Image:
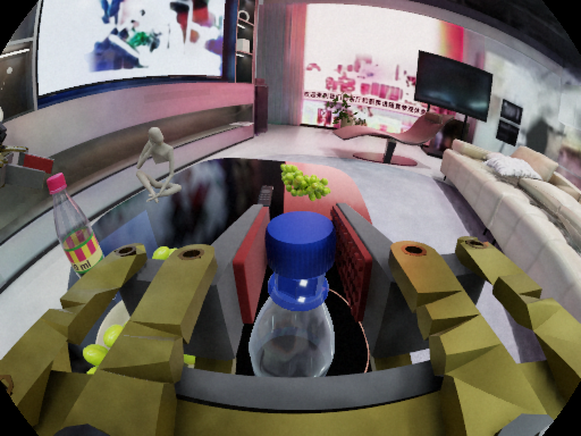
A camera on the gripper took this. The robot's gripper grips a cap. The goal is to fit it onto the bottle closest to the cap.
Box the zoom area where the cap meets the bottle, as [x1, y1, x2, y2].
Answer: [250, 220, 370, 340]
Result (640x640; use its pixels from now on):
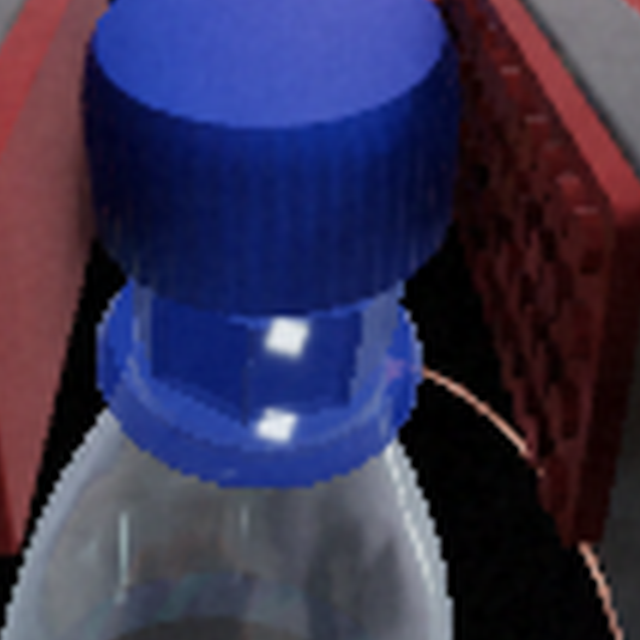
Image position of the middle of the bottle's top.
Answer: (271, 227)
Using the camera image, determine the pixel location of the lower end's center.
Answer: (272, 195)
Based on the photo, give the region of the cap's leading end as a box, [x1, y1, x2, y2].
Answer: [92, 97, 453, 319]
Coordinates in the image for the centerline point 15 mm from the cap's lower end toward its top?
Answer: (269, 39)
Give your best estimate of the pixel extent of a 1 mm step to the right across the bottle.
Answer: 11.2
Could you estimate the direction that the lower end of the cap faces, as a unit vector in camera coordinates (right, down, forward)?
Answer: [0.04, 0.89, 0.46]
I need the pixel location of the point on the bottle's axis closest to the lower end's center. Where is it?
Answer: (276, 173)
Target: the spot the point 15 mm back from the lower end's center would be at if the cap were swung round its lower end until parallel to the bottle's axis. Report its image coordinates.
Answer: (285, 45)
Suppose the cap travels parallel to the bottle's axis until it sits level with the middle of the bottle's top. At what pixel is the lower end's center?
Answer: (267, 249)
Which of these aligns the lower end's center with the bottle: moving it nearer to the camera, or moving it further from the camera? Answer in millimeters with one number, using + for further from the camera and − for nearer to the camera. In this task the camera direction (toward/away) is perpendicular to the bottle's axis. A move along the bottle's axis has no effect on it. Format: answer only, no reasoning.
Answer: 2.9
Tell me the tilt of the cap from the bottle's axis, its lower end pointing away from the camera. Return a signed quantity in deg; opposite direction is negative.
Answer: -3.0
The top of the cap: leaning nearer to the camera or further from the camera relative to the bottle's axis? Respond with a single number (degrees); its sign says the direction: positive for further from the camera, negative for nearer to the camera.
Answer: 3.0
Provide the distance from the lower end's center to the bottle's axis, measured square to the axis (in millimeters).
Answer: 2.9 mm
